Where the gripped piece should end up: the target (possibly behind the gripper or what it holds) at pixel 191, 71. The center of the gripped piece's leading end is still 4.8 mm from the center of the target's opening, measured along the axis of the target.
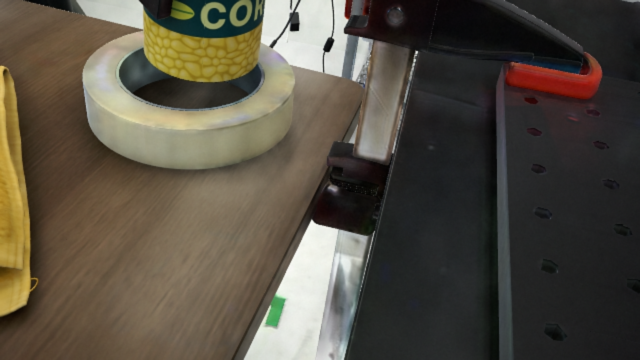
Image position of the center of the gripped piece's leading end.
(202, 51)

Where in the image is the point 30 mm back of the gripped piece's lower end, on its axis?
(204, 2)

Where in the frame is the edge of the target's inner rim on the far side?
(191, 39)

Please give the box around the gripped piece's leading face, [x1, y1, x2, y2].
[143, 22, 258, 83]

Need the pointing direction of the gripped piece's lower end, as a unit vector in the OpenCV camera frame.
[-0.16, 0.74, 0.65]

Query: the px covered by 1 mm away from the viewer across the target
0.9

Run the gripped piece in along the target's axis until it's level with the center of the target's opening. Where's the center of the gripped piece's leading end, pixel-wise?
(202, 58)

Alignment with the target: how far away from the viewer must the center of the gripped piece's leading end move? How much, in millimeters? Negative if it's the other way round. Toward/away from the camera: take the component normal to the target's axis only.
-15.3

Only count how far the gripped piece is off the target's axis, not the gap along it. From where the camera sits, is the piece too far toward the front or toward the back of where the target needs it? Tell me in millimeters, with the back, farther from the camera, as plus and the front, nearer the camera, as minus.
+15.3 mm

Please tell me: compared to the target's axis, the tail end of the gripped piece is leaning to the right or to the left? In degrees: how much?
right, 2.4°

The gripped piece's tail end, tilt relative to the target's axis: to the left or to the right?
right

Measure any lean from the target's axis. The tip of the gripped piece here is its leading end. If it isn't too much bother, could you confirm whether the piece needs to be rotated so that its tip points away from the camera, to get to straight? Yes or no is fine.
No

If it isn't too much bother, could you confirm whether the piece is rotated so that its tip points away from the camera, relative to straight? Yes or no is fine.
Yes
